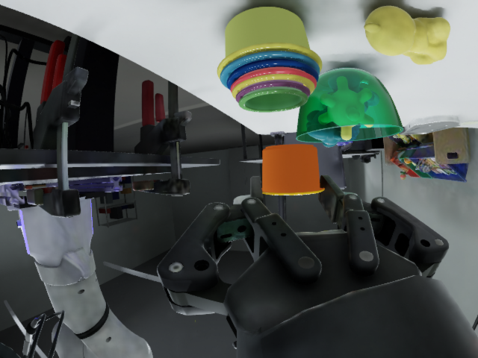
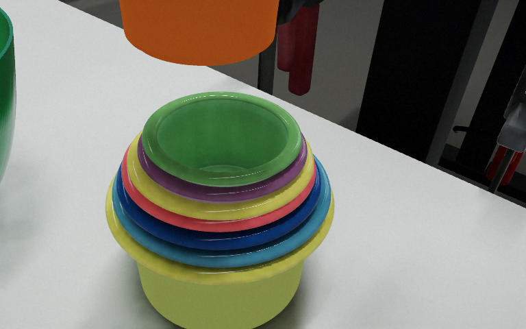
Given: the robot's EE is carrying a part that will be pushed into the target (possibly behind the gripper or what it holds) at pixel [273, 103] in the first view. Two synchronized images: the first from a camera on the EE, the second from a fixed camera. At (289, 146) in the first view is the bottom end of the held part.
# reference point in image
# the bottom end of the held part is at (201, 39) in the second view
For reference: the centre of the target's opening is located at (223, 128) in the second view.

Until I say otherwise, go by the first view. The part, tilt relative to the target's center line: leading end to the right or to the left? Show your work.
Leading end at (289, 146)
30 mm back along its center line: (291, 185)
If it were straight, that would be at (292, 185)
The difference has a component of 1.1 px to the left
At about 1.3 px/mm, that's 1.1 / 1.3 = 0.8 mm
Its rear end leans asin(0.8 / 30) = 2° that way, so its leading end points to the right
=> right

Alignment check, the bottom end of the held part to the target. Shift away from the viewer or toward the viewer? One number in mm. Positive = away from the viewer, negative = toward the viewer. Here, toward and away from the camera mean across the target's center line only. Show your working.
The first view: leading end at (289, 146), target at (273, 103)
The second view: leading end at (201, 39), target at (223, 128)
Let g be the gap along the axis, d the offset away from the first view's camera, and s the offset to the right in the first view
s ≈ 9.2 mm
In the first view it looks 33.3 mm out along the axis: 0.95 g + 0.3 d - 0.01 s = 33.3
In the second view it looks -6.5 mm across the axis (right is positive): -0.67 d - 0.74 s = -6.5
Solving: g = 35.3 mm, d = -0.5 mm
=> 0.5
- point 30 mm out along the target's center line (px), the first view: (277, 140)
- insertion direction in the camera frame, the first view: [-0.07, -1.00, -0.03]
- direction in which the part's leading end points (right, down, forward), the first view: [-0.04, -1.00, -0.06]
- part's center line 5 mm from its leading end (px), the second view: (200, 21)
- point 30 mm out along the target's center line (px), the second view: (223, 46)
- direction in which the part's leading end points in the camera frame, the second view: [-0.07, 0.81, 0.59]
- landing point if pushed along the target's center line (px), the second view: (203, 139)
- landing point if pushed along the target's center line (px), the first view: (285, 102)

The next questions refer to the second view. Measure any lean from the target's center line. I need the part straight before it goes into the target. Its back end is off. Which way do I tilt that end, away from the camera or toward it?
Toward the camera.
